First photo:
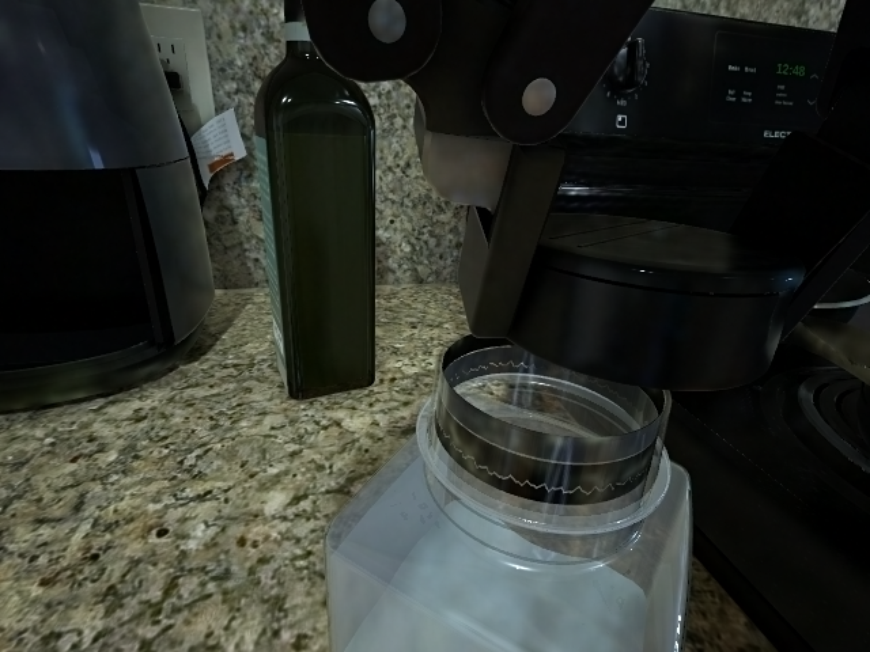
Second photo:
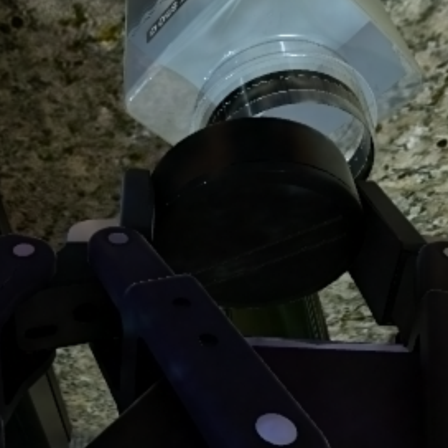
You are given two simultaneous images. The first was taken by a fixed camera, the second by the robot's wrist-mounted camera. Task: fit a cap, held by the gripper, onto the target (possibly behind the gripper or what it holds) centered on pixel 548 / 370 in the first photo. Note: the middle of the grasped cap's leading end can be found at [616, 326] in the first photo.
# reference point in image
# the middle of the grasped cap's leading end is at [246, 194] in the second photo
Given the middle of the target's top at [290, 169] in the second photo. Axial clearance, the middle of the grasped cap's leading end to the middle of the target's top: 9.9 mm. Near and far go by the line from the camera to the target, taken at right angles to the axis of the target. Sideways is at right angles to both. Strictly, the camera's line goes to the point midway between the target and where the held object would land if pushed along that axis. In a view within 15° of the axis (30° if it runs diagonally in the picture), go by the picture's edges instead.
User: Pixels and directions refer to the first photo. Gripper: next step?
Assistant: Move the cap 11.6 mm left and 7.6 mm closer to the camera. Then push it straight on.
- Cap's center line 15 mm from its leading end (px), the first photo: [632, 257]
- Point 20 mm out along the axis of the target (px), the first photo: [564, 282]
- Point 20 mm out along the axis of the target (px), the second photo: [304, 220]
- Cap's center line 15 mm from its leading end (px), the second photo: [252, 236]
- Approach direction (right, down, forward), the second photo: [0.02, -0.71, 0.71]
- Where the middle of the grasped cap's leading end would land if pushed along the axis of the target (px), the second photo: [241, 170]
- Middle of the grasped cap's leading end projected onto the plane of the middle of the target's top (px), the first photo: [606, 366]

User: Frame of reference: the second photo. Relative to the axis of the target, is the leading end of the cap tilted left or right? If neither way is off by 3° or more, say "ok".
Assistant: ok
